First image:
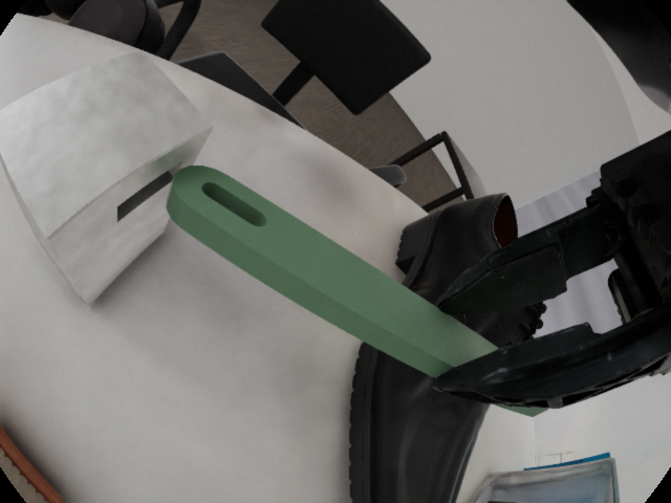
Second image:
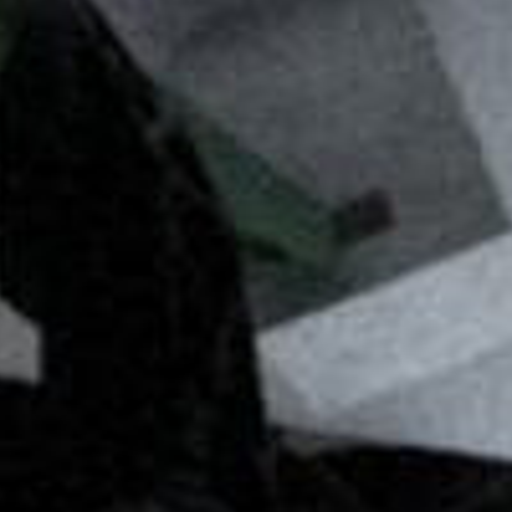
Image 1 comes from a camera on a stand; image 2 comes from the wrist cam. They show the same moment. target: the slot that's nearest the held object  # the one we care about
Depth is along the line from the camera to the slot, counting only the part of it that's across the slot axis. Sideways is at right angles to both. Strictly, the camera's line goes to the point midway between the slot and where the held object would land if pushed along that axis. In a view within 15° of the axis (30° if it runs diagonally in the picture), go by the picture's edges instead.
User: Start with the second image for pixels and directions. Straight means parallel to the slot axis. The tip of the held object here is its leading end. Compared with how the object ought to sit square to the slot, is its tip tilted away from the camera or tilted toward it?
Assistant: Away from the camera

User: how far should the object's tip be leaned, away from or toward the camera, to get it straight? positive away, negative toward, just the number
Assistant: -9°

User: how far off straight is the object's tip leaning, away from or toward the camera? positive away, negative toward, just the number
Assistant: +9°

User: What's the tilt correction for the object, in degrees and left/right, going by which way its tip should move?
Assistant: 11° left

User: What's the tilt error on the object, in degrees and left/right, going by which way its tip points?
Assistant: 11° right

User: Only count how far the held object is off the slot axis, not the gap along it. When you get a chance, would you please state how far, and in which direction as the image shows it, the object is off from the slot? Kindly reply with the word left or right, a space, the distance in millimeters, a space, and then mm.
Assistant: left 7.1 mm

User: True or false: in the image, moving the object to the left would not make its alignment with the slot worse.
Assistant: False

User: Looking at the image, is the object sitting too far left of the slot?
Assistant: Yes

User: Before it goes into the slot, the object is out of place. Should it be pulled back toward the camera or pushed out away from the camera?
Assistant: Pushed out

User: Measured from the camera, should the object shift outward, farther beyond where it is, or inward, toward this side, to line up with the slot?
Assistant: Outward

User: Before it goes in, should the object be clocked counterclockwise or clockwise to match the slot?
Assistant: counterclockwise

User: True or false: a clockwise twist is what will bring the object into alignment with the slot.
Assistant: False

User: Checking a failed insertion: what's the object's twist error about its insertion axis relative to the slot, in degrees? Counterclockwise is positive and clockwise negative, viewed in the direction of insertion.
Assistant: -17°

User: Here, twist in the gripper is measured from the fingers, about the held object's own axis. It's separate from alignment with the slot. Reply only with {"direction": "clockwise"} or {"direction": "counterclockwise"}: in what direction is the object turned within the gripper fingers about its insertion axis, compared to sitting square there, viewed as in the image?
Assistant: {"direction": "clockwise"}

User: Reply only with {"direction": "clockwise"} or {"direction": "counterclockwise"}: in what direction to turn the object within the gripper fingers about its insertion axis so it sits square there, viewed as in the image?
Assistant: {"direction": "counterclockwise"}

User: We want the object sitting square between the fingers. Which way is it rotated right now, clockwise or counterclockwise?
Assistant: Right now it's rotated clockwise, by 15°.
